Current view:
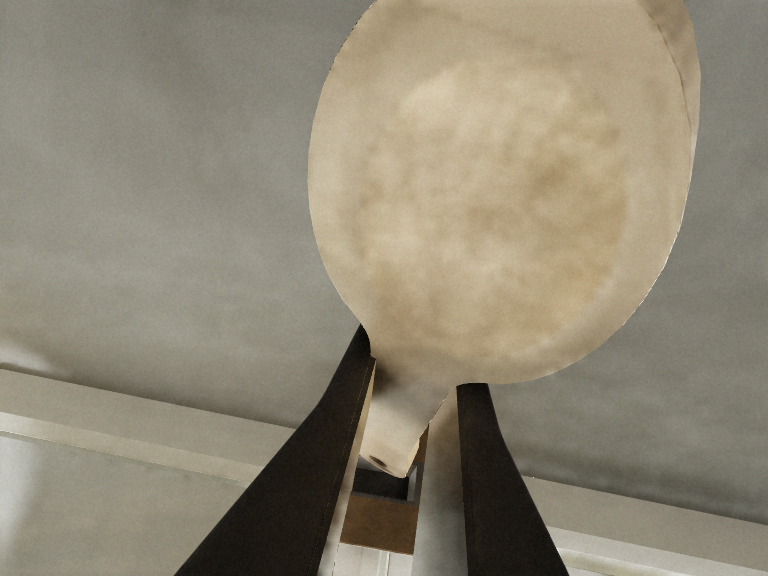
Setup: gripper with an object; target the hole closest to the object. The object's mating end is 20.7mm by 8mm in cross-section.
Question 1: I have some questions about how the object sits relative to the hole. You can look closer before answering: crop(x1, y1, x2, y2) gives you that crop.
crop(300, 380, 450, 530)
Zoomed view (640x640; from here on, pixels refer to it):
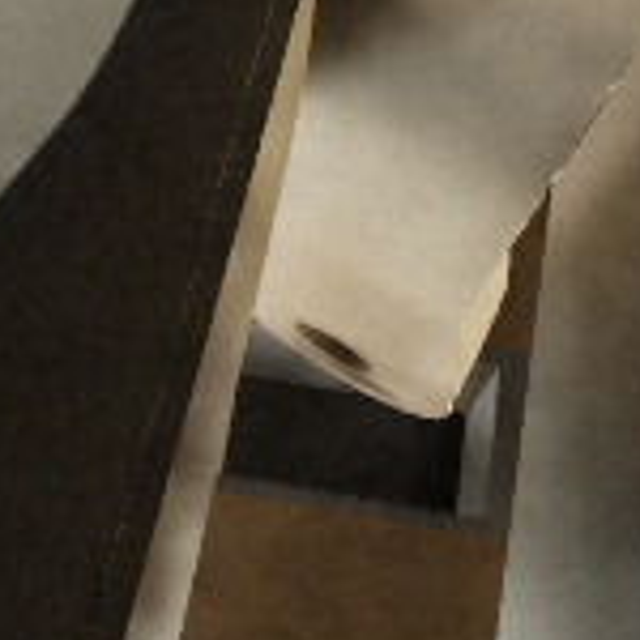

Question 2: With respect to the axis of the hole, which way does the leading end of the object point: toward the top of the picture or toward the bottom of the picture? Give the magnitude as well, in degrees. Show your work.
Leading end at [349, 327]
50 mm back along its center line: [402, 168]
If it were straight, that would be at [388, 169]
The difference has a component of 1.1 px toward the top of the picture
At about 16.33 px/mm, that's 1.1 / 16.33 = 0.1 mm
Its back end leans asin(0.1 / 50) = 0° that way
=> 0°

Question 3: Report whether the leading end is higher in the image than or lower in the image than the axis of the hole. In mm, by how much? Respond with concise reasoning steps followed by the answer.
Leading end at [349, 327], hole at [357, 416]
Gap along the axis ≈ 21.6 mm
Pushed straight in, it lands at [338, 371]
Its miss has a component of 45.0 px toward the top of the picture
Scale that way ≈ 11.24 px/mm
Offset = 45.0 / 11.24 = 4.0 mm
=> Higher, 4.0 mm

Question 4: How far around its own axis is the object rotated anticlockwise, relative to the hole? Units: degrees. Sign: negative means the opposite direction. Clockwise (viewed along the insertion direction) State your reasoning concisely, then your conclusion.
Across its leading end, its midline runs from [295, 295] to [403, 361]
Matched to the hole, that would run from [288, 317] to [410, 338]
So it's rolled about 21° clockwise
=> -21

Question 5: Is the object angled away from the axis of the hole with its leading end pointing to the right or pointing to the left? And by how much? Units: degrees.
Left, 1°
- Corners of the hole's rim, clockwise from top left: [236, 319], [499, 364], [485, 519], [209, 471]
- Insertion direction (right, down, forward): [-0.05, 0.56, 0.83]
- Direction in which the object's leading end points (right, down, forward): [-0.07, 0.56, 0.83]
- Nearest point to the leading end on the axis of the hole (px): [371, 378]
